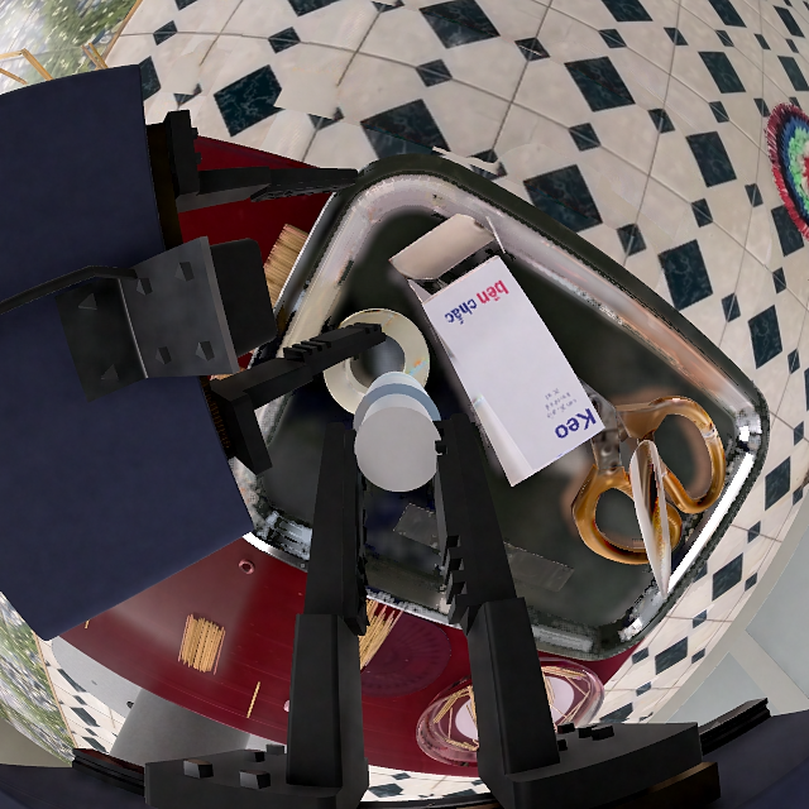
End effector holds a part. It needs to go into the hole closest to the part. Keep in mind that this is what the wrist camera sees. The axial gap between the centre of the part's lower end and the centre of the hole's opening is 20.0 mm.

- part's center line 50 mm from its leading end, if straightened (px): (397,435)

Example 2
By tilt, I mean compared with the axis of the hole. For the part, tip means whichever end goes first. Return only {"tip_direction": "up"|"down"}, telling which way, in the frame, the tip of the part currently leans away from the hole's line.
{"tip_direction": "down"}

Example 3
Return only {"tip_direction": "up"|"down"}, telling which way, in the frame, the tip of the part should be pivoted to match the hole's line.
{"tip_direction": "up"}
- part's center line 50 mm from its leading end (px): (396,418)
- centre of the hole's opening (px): (375,364)
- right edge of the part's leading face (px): (423,397)

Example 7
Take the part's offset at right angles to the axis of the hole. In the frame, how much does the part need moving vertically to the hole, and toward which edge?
10.7 mm, toward the top edge

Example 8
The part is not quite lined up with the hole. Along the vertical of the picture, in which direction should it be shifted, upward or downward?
Upward
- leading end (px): (396,398)
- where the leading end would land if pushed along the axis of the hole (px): (395,388)
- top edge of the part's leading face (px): (396,371)
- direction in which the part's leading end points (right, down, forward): [-0.02, -0.13, 0.99]
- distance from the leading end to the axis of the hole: 13.9 mm
